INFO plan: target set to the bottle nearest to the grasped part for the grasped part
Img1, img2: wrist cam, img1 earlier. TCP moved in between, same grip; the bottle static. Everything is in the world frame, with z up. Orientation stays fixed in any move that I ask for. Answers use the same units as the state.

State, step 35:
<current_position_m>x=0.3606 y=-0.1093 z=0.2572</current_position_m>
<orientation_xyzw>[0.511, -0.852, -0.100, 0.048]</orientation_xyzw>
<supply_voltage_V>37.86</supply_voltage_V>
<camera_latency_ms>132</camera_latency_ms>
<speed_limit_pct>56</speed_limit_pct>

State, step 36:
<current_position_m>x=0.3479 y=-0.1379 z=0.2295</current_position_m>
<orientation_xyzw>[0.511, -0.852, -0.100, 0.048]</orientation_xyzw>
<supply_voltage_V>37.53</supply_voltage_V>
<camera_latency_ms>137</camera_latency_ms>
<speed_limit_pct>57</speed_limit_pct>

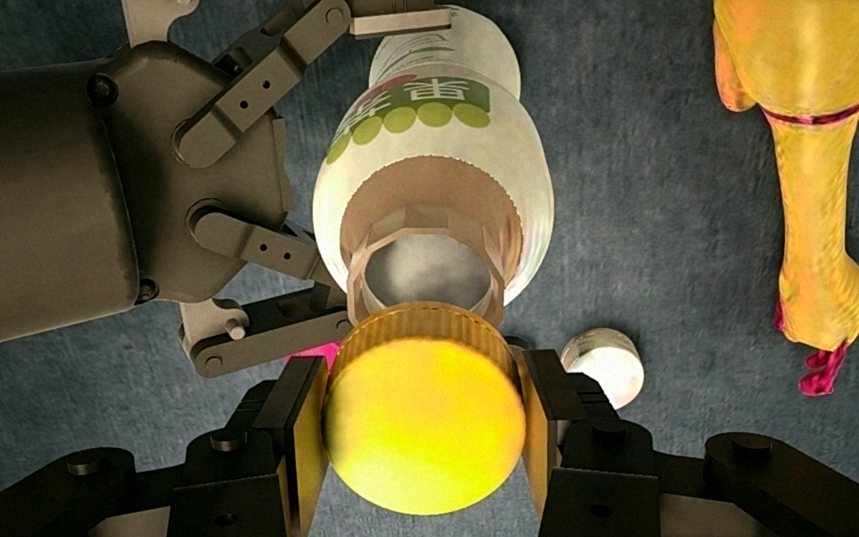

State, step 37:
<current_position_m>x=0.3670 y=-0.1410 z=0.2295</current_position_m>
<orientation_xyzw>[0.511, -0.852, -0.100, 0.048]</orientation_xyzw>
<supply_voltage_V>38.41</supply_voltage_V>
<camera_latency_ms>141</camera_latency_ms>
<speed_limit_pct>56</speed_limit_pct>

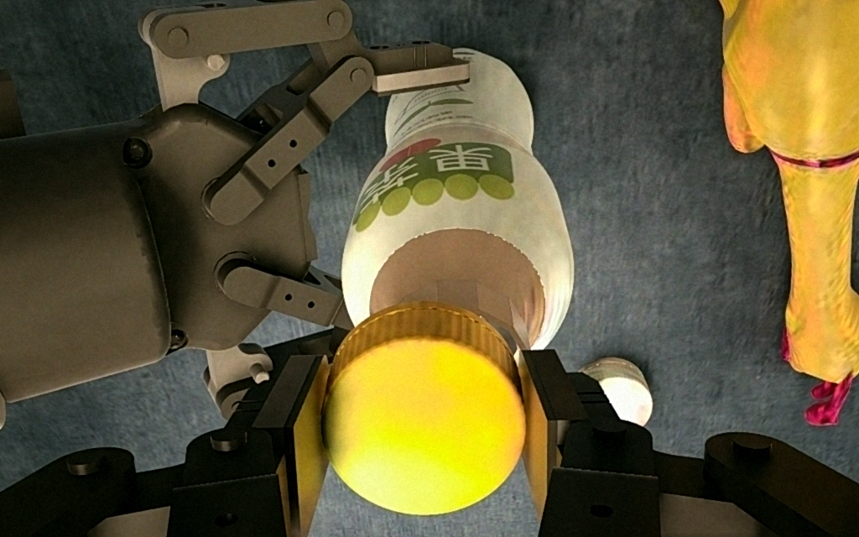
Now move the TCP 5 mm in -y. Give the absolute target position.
x=0.3670 y=-0.1460 z=0.2295

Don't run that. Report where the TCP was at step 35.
x=0.3606 y=-0.1093 z=0.2572

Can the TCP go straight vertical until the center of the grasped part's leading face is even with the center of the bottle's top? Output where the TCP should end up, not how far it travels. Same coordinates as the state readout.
x=0.3670 y=-0.1410 z=0.2196
